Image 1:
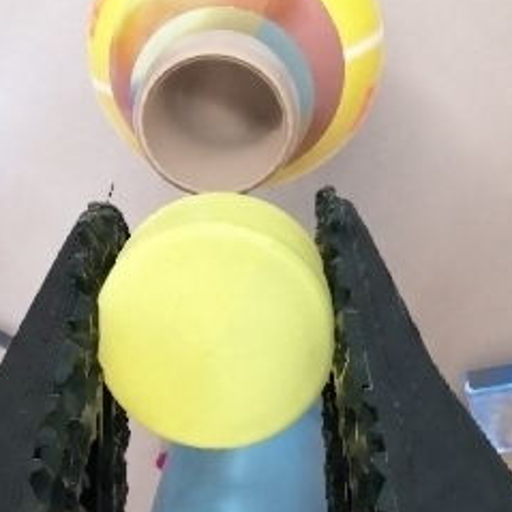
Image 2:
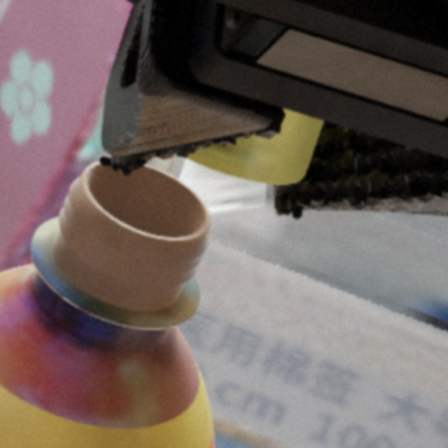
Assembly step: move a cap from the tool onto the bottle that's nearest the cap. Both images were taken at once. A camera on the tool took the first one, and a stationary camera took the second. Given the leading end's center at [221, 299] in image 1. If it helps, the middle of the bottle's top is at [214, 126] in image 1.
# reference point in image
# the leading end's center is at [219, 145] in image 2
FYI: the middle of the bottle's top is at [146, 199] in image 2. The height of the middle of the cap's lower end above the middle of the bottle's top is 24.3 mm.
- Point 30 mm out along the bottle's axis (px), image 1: [193, 204]
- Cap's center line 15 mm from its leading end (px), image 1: [213, 340]
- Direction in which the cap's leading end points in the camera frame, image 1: [0.11, -0.32, 0.94]
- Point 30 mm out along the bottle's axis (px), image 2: [205, 62]
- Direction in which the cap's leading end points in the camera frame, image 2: [-0.32, 0.89, 0.32]
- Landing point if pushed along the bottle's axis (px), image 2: [169, 257]
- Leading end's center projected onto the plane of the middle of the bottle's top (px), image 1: [232, 223]
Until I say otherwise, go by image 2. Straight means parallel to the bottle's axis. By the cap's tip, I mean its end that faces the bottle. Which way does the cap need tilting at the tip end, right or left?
Left
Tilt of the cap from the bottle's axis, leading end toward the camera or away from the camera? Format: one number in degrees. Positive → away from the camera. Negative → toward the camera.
-12
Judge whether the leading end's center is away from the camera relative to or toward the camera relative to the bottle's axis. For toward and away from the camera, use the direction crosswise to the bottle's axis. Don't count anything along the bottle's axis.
Toward
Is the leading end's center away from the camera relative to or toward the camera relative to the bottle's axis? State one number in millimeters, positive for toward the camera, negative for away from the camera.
15.3
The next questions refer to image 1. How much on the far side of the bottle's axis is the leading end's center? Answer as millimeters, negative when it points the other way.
16.2
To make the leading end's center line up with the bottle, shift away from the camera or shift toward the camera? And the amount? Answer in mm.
Toward, 16.2 mm
